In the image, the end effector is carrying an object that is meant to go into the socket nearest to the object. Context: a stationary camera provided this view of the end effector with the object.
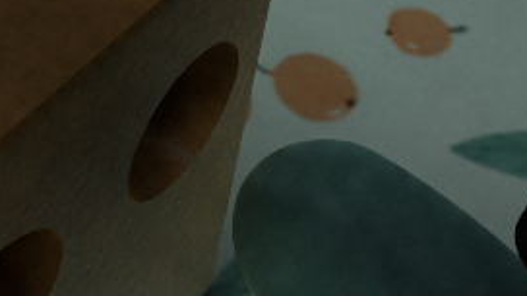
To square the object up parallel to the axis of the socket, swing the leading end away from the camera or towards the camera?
towards
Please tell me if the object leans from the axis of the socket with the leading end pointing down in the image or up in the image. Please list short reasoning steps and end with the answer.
Leading end at (251, 178)
20 mm back along its center line: (349, 251)
If it were straight, that would be at (354, 246)
The difference has a component of 6.9 px down in the image
At about 6.27 px/mm, that's 6.9 / 6.27 = 1.1 mm
Its rear end leans asin(1.1 / 20) = 3° that way, so its leading end points up in the image
Final answer: up
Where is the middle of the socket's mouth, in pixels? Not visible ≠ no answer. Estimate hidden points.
(185, 123)
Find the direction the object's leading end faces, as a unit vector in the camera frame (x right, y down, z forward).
[-0.70, -0.49, 0.53]
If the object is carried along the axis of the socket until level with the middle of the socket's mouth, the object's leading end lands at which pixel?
(182, 132)
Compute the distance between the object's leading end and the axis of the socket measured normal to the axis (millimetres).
2.1
